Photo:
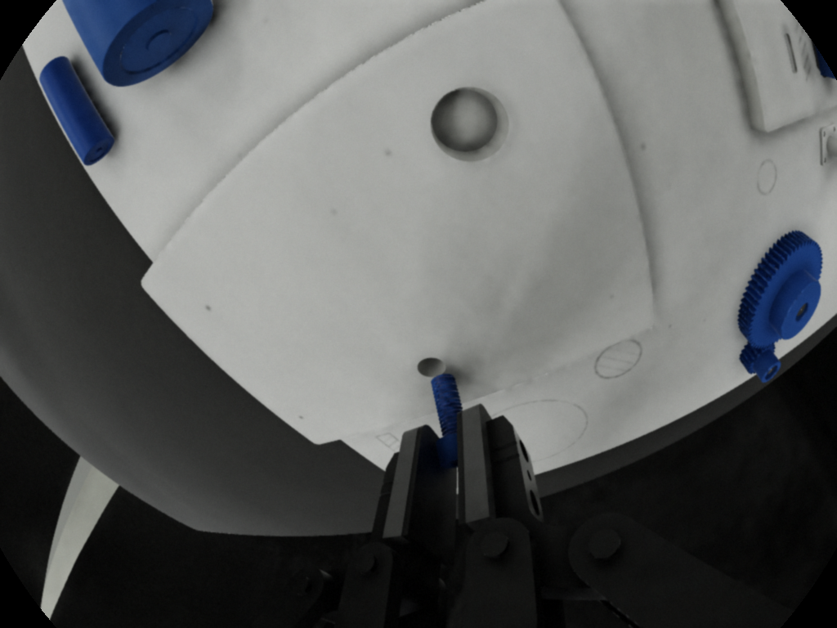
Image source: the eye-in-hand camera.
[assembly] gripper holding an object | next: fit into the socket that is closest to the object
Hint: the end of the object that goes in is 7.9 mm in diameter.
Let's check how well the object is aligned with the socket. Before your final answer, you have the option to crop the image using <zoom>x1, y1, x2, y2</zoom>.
<zoom>370, 340, 510, 480</zoom>
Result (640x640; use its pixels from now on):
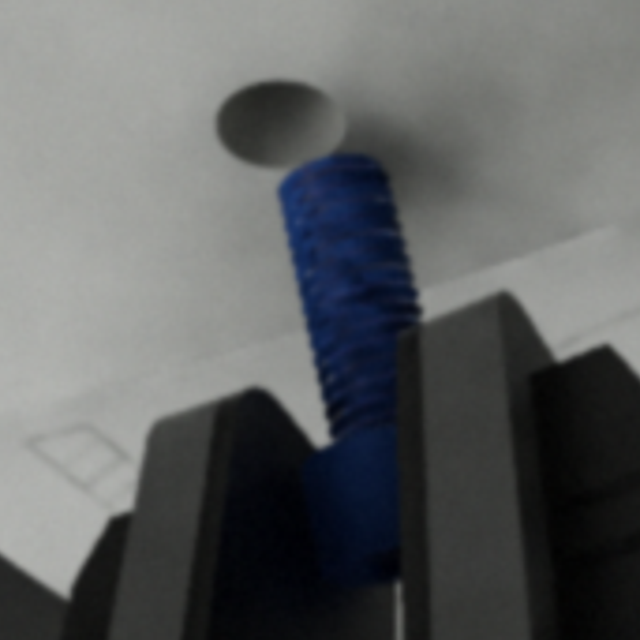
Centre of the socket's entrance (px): [280, 127]
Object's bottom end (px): [332, 181]
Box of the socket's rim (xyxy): [217, 82, 343, 169]
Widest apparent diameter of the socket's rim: 126 px
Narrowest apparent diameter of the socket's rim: 86 px
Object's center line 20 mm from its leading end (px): [393, 448]
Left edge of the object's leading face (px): [276, 191]
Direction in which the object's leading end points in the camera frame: [-0.16, -0.77, 0.61]
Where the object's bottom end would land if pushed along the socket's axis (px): [332, 144]
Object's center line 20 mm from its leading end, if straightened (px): [335, 421]
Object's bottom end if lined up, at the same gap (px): [279, 163]
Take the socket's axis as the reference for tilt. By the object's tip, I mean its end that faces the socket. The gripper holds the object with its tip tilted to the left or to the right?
The tip is tilted to the left.
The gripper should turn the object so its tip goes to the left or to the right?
So the tip goes to the right.
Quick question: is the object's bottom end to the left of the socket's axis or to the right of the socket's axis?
Right
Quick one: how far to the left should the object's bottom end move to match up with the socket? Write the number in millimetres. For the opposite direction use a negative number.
3.7
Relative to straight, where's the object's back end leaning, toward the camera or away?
It's leaning away from the camera.
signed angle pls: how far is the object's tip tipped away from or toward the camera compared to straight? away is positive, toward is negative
-15°
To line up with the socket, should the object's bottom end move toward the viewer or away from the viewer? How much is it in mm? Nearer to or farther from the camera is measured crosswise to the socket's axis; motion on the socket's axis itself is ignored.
Toward, 1.9 mm
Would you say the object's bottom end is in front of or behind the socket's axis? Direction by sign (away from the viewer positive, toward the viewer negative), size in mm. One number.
1.9
